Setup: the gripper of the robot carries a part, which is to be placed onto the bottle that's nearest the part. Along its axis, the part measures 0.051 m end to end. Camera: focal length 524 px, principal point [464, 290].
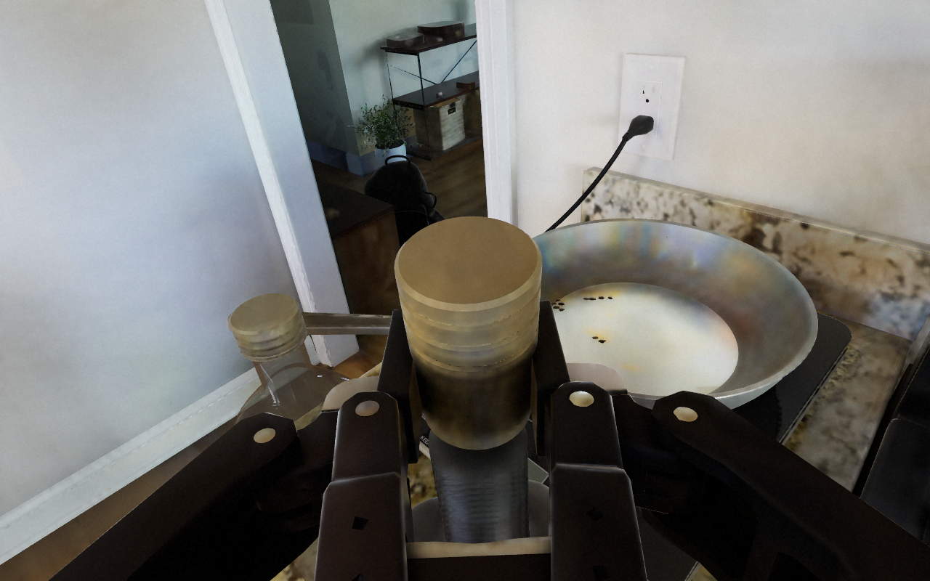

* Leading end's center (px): [476, 401]
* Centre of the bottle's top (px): [477, 438]
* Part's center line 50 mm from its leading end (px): [467, 259]
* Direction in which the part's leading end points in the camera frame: [0.05, 0.74, 0.67]
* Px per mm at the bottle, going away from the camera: 2.8
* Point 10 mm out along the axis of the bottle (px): [475, 414]
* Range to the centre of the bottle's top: 15.8 cm
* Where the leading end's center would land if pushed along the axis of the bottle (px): [480, 436]
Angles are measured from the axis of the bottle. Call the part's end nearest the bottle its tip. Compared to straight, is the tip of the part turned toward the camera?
No
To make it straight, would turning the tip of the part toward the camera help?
Yes
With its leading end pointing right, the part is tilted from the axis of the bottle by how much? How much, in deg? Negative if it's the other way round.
-1
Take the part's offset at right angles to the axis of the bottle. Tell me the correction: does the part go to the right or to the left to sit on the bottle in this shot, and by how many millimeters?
To the left, 0.8 millimeters
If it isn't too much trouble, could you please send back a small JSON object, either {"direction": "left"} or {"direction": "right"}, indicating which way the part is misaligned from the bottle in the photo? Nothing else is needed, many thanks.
{"direction": "right"}
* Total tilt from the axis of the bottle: 8°
